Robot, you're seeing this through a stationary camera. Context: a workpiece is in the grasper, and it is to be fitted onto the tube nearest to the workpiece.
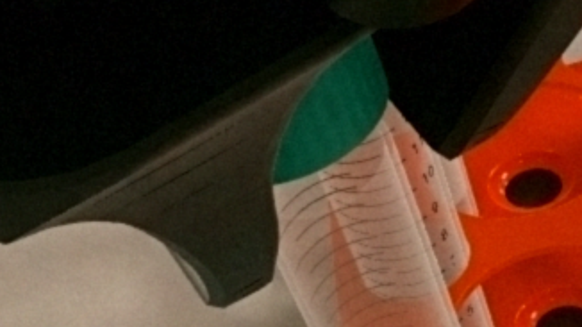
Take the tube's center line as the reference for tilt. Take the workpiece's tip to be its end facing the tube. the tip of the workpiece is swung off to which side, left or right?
left
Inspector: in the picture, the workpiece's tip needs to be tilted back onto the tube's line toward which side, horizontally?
Right
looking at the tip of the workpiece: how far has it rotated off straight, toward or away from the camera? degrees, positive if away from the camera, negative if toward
-5°
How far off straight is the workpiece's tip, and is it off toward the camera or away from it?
5°, toward the camera
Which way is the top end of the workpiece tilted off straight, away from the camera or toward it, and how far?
Away from the camera, 5 degrees
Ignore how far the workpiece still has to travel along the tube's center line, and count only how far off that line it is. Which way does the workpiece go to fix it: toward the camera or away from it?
Away from the camera, 5 mm.
